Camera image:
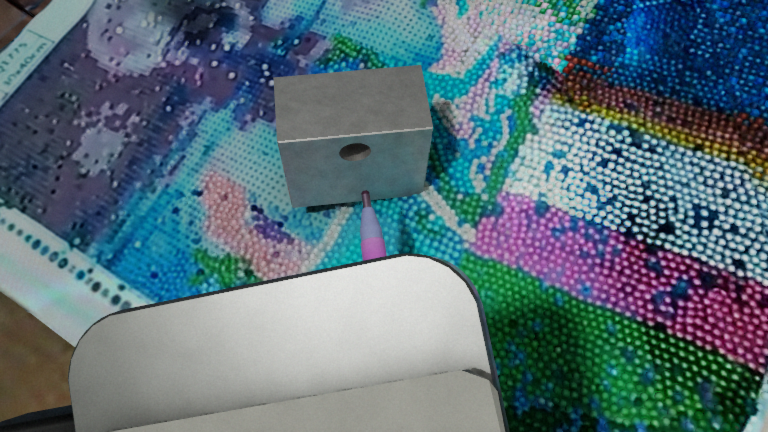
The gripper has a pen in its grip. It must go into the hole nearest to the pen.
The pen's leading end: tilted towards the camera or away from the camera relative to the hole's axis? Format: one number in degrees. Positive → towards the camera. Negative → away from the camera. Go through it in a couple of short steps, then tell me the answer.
If it were straight, the pen would be seen about 60° from end-on
It's seen about 66° from end-on
Its back end leans 66 - 60 = 6° away from the camera, so its leading end points towards the camera
Answer: 6
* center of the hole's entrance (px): [355, 152]
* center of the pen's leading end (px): [365, 191]
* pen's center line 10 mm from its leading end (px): [369, 221]
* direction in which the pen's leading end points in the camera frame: [-0.14, -0.92, 0.37]
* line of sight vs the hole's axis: 57°
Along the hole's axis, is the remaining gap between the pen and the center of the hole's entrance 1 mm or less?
no
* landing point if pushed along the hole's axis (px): [359, 150]
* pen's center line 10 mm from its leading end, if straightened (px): [368, 220]
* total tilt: 5°
